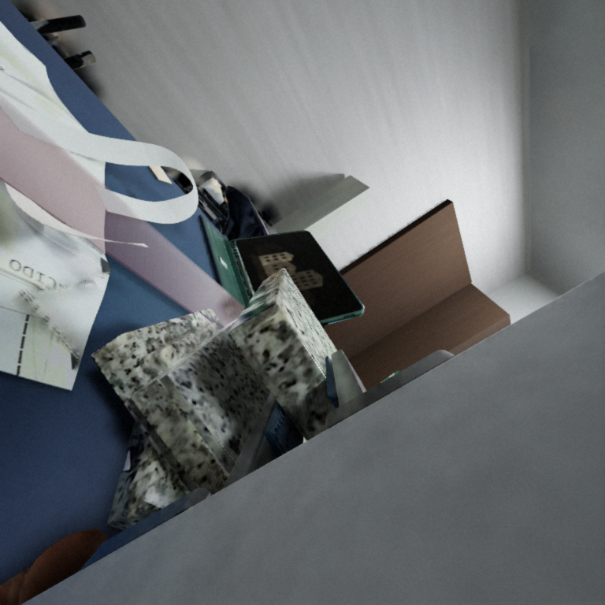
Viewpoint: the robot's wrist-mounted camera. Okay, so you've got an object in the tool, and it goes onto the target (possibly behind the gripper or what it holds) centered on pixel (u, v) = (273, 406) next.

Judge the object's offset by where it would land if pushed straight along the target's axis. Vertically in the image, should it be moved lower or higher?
Lower
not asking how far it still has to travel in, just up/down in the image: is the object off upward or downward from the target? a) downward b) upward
b
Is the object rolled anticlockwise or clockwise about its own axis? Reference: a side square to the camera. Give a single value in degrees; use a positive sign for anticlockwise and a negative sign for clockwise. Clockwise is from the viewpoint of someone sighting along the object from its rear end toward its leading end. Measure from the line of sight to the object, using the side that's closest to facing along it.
23
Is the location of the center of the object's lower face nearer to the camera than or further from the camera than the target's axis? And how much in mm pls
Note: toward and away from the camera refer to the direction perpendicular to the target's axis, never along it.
5.6 mm nearer
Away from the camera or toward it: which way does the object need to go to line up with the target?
away
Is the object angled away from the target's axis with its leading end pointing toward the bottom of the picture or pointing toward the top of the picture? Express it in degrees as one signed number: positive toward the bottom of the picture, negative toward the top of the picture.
-1
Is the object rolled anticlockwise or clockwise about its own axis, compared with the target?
anticlockwise
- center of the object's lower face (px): [302, 372]
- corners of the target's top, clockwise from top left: [166, 373], [246, 311], [323, 421], [326, 587]
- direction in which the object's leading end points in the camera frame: [-0.85, 0.53, 0.07]
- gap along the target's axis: 28.7 mm
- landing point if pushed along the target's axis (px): [264, 396]
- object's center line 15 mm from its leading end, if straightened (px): [323, 360]
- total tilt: 4 degrees
